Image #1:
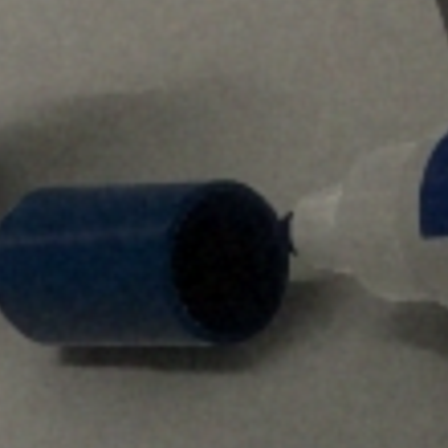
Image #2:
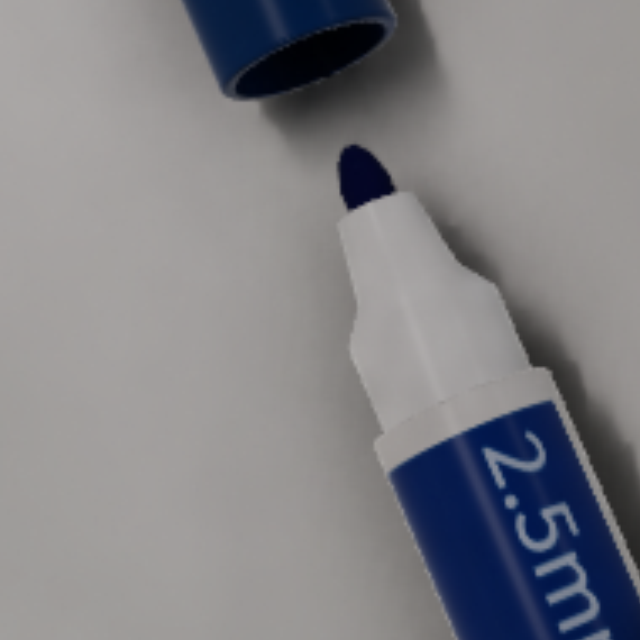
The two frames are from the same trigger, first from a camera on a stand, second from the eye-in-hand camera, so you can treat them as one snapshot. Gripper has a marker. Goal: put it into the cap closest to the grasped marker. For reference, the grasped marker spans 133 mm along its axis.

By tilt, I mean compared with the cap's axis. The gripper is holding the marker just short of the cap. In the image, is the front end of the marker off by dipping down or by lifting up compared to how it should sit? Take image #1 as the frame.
down

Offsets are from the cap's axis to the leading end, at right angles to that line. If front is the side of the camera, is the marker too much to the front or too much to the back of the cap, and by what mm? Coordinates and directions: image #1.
Too much to the front, 1.1 mm.

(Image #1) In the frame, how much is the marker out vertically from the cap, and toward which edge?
2.6 mm, toward the top edge

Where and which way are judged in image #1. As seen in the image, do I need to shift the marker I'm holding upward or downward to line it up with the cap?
downward
